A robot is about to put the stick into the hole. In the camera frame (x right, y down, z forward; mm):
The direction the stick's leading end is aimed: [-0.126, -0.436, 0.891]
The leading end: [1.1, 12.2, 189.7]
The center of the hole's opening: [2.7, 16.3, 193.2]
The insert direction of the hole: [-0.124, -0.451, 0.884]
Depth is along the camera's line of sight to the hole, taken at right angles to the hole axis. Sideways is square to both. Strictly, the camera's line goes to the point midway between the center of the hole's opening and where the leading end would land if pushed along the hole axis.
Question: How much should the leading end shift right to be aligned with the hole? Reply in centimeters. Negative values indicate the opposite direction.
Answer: 0.06

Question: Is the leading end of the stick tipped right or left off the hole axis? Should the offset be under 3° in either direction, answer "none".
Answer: none

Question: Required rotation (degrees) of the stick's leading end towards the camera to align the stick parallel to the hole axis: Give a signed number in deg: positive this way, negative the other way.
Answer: 1

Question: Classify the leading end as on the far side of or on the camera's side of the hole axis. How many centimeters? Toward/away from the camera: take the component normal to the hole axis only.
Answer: Camera's side, 0.55 cm
